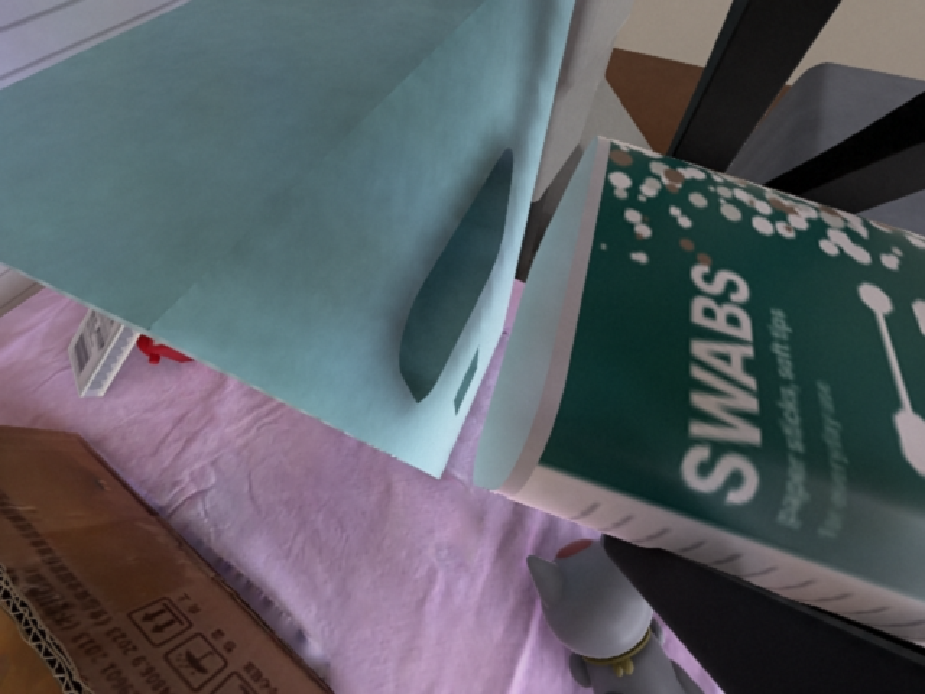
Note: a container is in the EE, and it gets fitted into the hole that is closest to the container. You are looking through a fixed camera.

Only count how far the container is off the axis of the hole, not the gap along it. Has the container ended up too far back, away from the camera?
No
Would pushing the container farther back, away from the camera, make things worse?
No
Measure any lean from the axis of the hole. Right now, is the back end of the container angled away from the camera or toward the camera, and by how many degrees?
Away from the camera, 9 degrees
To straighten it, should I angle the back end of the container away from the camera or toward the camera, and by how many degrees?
Toward the camera, 9 degrees
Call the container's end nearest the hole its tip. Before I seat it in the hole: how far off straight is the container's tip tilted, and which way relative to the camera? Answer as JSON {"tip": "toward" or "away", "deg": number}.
{"tip": "toward", "deg": 9}
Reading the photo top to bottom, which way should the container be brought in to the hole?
Toward the top
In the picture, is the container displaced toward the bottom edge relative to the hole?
Yes
